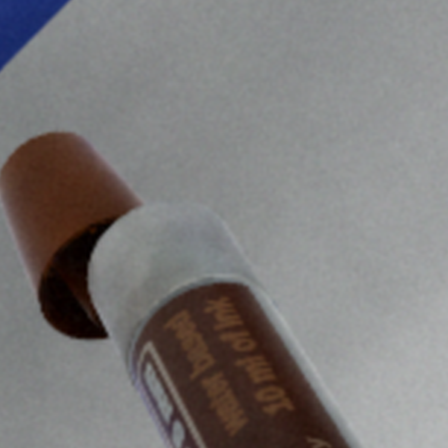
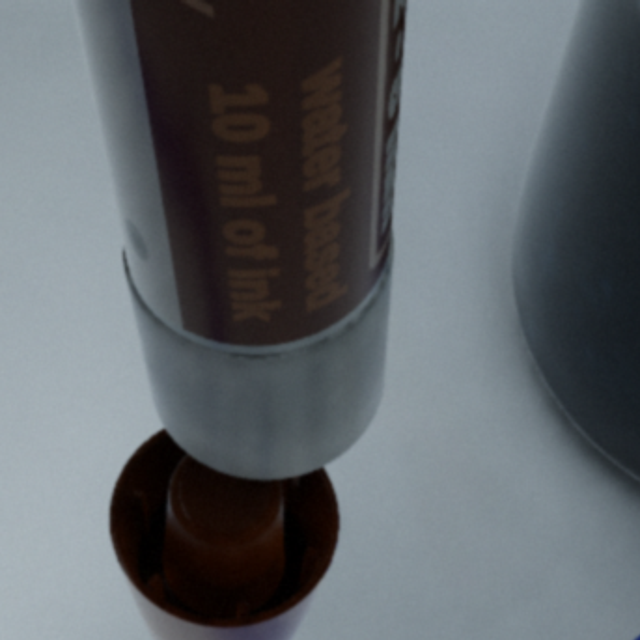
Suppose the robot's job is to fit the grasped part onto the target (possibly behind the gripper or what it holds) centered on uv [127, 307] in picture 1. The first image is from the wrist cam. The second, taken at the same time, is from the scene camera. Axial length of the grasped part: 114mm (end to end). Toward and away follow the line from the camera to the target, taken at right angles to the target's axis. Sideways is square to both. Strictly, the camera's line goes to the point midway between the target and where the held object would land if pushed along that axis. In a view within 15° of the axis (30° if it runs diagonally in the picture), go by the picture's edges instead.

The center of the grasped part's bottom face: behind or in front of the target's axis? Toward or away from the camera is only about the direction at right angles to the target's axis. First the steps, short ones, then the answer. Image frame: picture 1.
Picture 1: leading end at (160, 264), target at (127, 307)
Picture 2: leading end at (267, 377), target at (225, 489)
Let g be the gap along the axis, d the offset away from picture 1's camera, and s the offset to the right in picture 1
s ≈ 5.9 mm
In picture 1 it looks -2.2 mm out along the axis: 0.7 g + 0.72 d - 0.01 s = -2.2
In picture 2 it looks 8.5 mm out along the axis: 0.41 g - 0.84 d + 0.37 s = 8.5
Solving: g = 3.1 mm, d = -6.0 mm
Final answer: In front
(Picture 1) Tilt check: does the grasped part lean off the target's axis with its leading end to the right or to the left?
Right
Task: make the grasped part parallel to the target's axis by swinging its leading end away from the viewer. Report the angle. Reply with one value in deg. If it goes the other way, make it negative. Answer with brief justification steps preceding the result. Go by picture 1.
If it were straight, the grasped part would be seen about 44° from end-on
It's seen about 38° from end-on
Its back end leans 44 - 38 = 6° toward the viewer, so its leading end points away from the viewer
Final answer: -6
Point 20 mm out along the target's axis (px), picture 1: (193, 416)
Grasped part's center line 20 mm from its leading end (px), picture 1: (217, 366)
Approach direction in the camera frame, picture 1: [-0.36, -0.50, 0.79]
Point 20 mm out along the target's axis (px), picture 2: (228, 358)
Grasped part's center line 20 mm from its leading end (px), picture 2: (255, 201)
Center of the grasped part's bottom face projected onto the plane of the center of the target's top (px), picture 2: (265, 397)
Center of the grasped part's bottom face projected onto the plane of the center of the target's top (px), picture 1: (149, 248)
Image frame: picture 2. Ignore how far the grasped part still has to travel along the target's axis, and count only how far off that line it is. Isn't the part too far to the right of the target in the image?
Yes
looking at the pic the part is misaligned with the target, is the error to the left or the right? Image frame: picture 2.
to the right
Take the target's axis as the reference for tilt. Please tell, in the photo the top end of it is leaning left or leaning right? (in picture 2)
left
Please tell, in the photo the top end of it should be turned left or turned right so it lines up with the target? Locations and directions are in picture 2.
right
